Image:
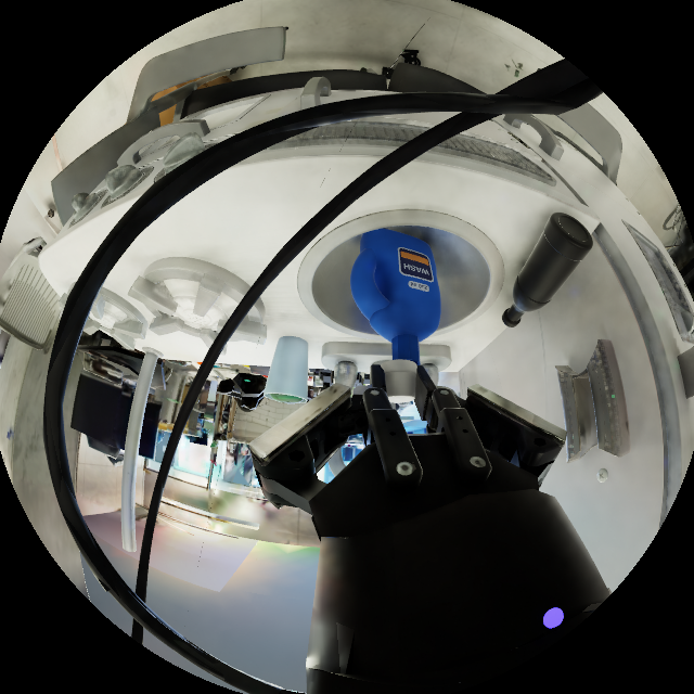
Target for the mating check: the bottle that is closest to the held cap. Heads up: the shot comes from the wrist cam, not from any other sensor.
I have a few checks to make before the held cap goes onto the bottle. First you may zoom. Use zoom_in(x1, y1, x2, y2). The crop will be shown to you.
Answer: zoom_in(340, 310, 450, 420)
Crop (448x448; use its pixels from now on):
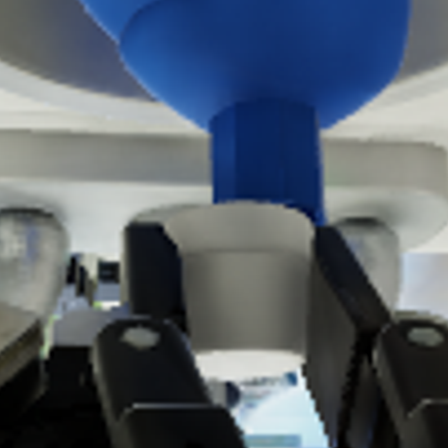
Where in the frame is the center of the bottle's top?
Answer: (269, 221)
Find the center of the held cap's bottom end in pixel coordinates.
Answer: (236, 230)
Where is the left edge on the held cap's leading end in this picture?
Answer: (160, 233)
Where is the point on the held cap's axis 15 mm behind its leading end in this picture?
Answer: (238, 317)
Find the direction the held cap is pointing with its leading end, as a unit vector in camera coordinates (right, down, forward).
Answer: [0.05, -0.90, 0.43]
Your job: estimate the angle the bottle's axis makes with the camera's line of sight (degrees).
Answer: 70
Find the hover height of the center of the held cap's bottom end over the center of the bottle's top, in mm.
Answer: 3.4
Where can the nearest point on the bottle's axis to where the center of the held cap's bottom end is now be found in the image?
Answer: (270, 240)
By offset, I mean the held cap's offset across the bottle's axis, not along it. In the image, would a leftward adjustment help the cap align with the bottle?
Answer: No
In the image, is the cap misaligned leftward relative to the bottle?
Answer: Yes
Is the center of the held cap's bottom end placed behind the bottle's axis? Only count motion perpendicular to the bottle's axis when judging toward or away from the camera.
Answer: No
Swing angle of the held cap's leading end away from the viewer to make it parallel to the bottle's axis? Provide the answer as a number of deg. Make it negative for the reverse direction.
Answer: -2
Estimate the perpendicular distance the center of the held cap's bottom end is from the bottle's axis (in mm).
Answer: 8.1
